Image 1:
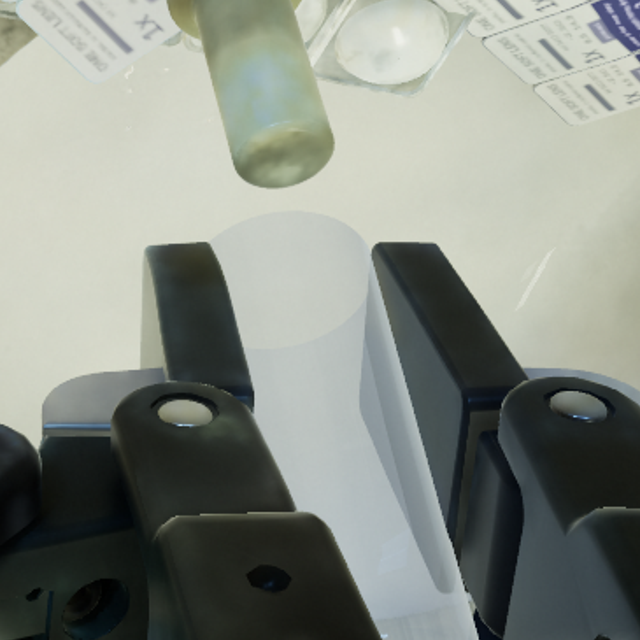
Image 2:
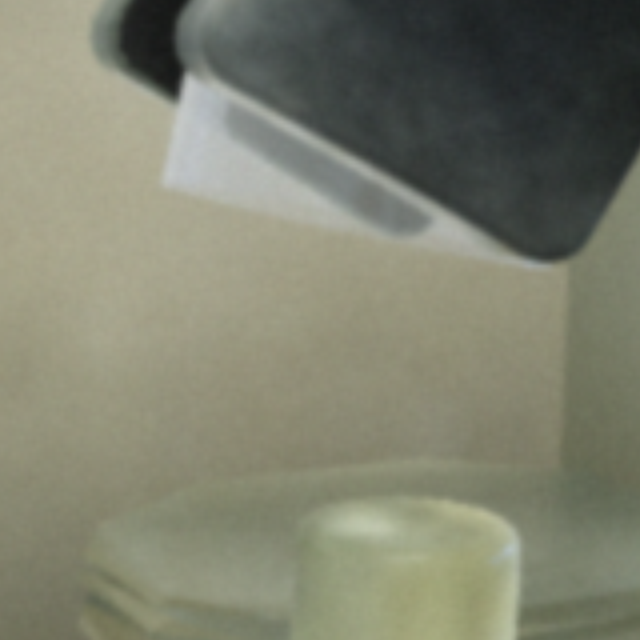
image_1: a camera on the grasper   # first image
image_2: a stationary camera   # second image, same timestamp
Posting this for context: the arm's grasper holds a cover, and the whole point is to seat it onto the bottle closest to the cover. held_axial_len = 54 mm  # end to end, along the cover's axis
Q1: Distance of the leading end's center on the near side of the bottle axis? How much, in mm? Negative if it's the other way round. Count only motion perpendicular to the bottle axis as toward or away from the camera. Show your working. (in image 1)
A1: Image 1: leading end at (278, 282), bottle at (285, 160)
Image 2: leading end at (357, 225), bottle at (408, 522)
Let g be the gap along the axis, d the offset away from image 1's camera, and s the offset to the right in image 1
s ≈ -4.4 mm
In image 1 it looks 13.0 mm out along the axis: 0.78 g + 0.63 d + 0.01 s = 13.0
In image 2 it looks 15.7 mm out along the axis: 0.96 g - 0.15 d - 0.23 s = 15.7
Solving: g = 15.5 mm, d = 1.5 mm
Answer: -1.5

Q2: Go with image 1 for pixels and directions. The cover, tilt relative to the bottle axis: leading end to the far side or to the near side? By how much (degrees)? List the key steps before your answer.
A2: If it were straight, the cover would be seen about 55° from end-on
It's seen about 44° from end-on
Its rear end leans 55 - 44 = 11° to the near side, so its leading end points to the far side
Answer: Far side, 11°

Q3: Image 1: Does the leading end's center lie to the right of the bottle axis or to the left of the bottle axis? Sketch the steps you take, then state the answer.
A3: Leading end at (278, 282), bottle at (285, 160)
Gap along the axis ≈ 15.5 mm
Pushed straight on, it lands at (251, 178)
Its miss has a component of 37.7 px left
Scale that way ≈ 8.61 px/mm
Offset = 37.7 / 8.61 = 4.4 mm
Answer: Left

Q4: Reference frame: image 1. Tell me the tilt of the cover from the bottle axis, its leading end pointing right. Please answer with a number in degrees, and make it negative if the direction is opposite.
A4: 1
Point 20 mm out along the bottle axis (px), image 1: (324, 297)
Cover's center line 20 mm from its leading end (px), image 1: (308, 414)
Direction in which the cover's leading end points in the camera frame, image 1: [-0.05, -0.68, 0.73]
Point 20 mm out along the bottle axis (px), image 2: (430, 154)
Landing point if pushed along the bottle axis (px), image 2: (342, 504)
